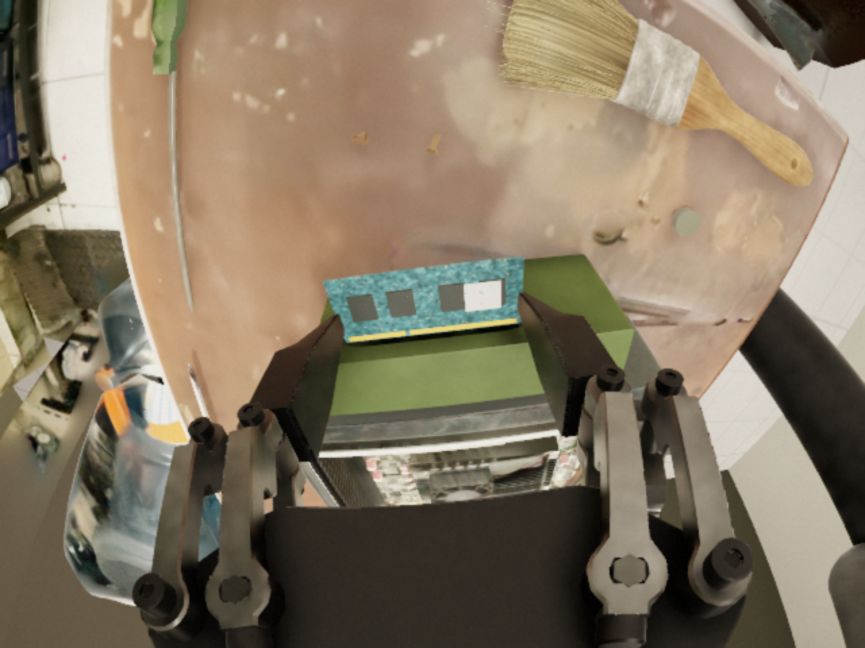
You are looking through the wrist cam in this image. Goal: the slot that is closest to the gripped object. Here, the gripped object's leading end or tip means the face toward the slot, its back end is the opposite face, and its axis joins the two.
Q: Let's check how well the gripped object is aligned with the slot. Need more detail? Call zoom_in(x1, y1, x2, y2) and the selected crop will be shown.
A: zoom_in(230, 130, 560, 460)
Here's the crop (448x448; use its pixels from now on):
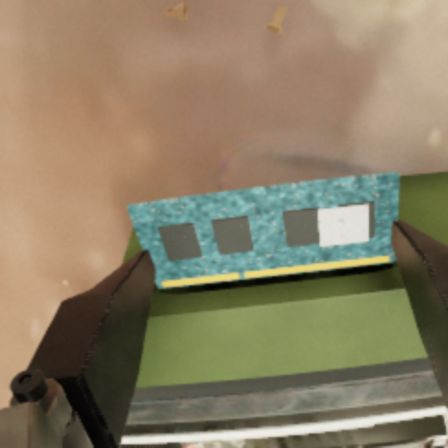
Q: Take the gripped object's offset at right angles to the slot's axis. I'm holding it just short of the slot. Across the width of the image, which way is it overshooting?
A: To the left.
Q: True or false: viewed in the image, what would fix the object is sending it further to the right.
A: True
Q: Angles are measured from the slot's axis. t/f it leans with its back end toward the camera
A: true
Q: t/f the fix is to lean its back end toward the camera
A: false
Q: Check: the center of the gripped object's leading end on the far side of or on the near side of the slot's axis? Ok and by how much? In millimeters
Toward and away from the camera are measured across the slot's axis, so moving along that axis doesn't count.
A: 0 mm
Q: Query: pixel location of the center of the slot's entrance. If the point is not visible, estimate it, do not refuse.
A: (278, 278)
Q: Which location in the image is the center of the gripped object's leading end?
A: (275, 274)
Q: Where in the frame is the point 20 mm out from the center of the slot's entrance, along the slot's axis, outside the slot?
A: (269, 219)
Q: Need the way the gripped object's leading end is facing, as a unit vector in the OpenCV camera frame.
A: [0.12, 0.71, 0.69]
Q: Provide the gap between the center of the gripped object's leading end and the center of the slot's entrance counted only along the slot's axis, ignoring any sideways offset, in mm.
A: 2
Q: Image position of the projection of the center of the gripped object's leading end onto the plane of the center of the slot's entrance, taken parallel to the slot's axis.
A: (276, 279)
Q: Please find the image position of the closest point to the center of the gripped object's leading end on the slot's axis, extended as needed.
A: (278, 273)
